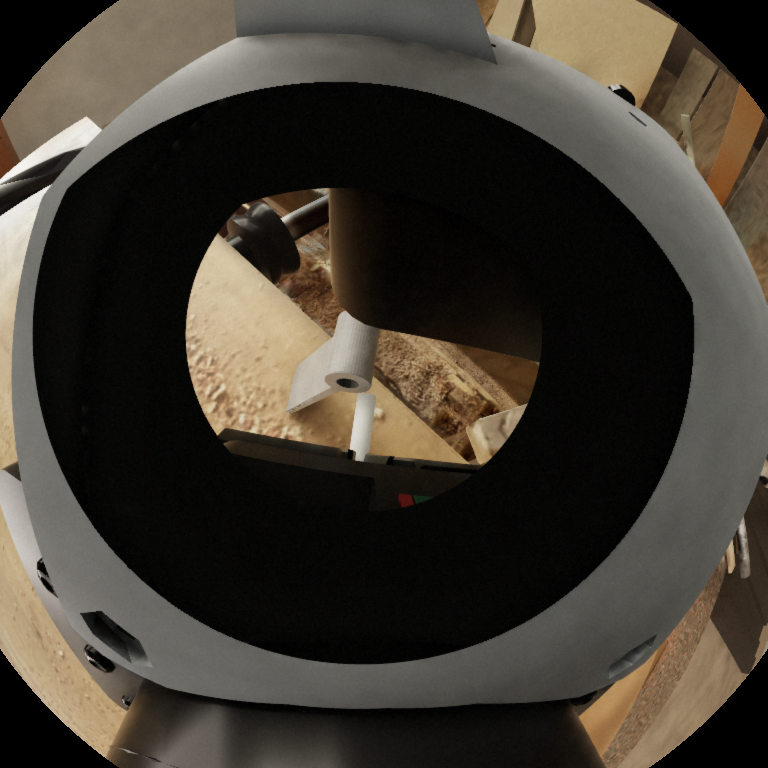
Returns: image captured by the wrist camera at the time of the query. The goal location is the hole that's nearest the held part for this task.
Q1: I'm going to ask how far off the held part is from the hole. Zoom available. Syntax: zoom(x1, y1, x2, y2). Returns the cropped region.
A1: zoom(290, 350, 410, 470)
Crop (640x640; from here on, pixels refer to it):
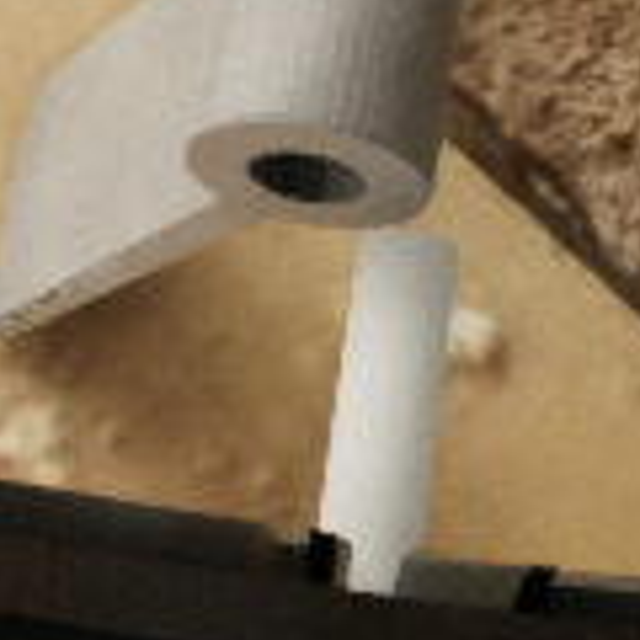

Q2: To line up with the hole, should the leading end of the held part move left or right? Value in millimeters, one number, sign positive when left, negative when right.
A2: 8.6

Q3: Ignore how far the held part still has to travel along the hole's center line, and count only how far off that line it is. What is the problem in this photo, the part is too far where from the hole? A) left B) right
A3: B

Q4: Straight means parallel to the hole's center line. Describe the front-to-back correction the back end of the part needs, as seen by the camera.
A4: Leaning toward the camera

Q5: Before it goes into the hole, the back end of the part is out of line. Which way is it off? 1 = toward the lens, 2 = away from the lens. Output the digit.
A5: 2

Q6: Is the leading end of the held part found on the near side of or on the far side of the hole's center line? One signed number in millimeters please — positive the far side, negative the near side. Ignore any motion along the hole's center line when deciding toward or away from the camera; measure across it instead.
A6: 3.7

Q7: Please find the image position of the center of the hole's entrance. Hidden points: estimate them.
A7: (306, 178)

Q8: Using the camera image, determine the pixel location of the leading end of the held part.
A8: (409, 245)

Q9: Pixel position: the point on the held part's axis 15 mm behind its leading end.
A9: (383, 434)

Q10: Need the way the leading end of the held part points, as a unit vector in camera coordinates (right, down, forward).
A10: [0.12, -0.94, 0.33]
